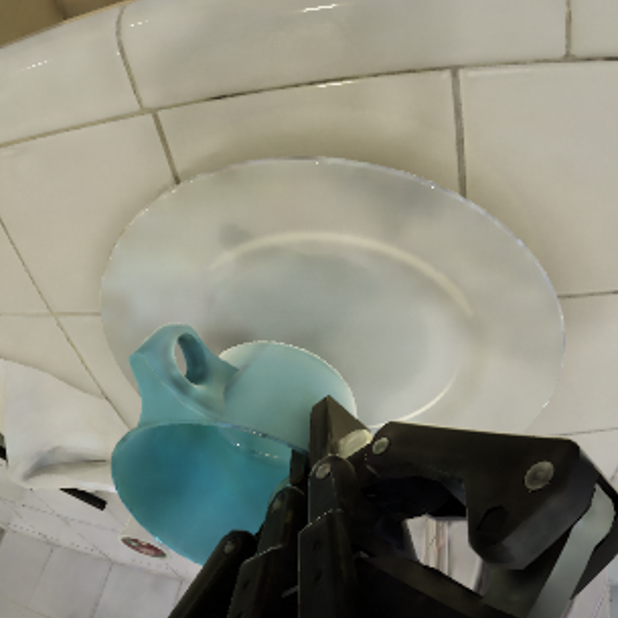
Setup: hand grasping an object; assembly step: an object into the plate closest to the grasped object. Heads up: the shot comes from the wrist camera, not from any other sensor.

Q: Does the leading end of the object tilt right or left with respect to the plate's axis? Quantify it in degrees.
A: Right, 4 deg
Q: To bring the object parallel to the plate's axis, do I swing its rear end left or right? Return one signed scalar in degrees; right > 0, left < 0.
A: 4
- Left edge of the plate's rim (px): (109, 324)
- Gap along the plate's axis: 11 mm
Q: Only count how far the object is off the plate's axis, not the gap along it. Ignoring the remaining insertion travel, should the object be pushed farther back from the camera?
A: No.
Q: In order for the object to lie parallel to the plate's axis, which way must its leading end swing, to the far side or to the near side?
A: Near side
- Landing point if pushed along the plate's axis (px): (284, 381)
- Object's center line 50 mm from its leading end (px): (247, 486)
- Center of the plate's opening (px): (320, 376)
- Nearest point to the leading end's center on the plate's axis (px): (316, 396)
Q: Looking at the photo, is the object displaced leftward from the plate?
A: Yes
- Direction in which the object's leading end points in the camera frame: [0.21, -0.40, 0.89]
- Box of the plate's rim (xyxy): [107, 176, 549, 484]
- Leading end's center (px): (279, 400)
